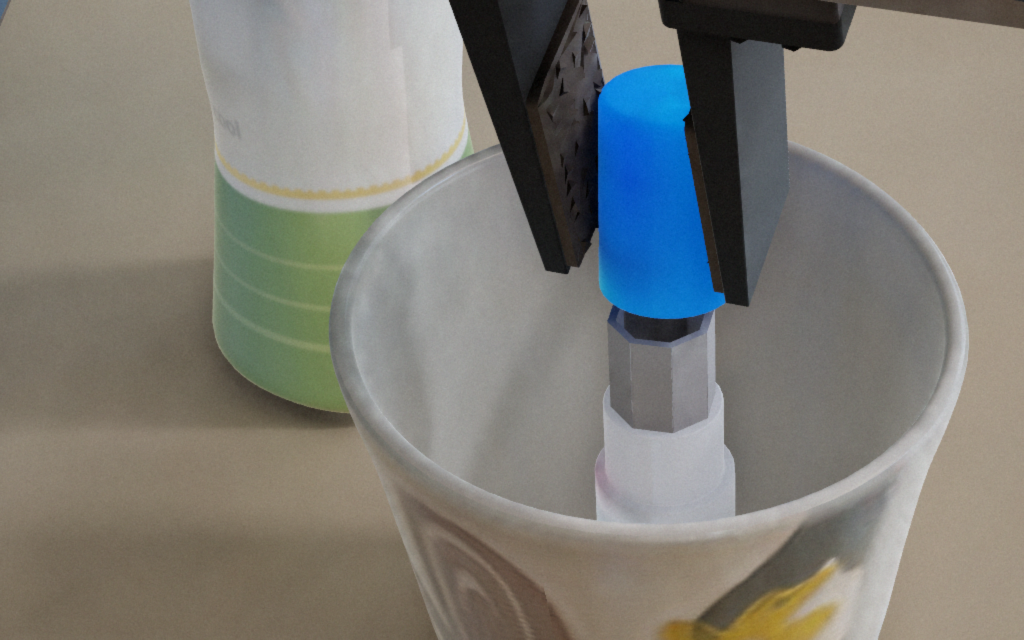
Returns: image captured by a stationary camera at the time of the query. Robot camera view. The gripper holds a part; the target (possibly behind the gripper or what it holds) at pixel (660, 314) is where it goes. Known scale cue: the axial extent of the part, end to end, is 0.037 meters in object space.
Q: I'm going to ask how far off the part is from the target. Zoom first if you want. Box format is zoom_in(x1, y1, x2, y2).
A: zoom_in(480, 30, 870, 420)
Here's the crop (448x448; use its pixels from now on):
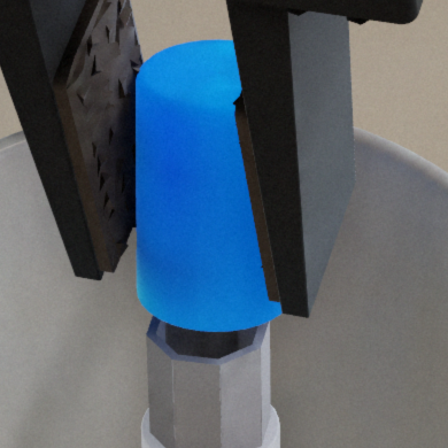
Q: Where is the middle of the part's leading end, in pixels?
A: x=215, y=291
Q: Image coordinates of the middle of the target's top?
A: x=207, y=326
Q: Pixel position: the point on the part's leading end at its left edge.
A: x=136, y=291
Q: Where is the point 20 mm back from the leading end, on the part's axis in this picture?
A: x=216, y=176
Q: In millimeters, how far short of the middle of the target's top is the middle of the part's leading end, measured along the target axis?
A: 3 mm
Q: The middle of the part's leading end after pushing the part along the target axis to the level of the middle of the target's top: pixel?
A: x=215, y=306
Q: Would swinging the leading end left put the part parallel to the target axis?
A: no
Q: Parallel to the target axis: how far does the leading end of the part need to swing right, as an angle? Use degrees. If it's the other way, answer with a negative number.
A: 2
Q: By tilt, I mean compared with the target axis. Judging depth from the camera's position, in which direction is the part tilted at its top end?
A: Away from the camera's position
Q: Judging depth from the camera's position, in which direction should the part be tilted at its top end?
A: Toward the camera's position
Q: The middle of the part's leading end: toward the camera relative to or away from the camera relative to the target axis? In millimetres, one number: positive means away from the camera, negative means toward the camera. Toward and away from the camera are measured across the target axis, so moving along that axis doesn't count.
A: 5
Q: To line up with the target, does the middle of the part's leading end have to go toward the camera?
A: yes
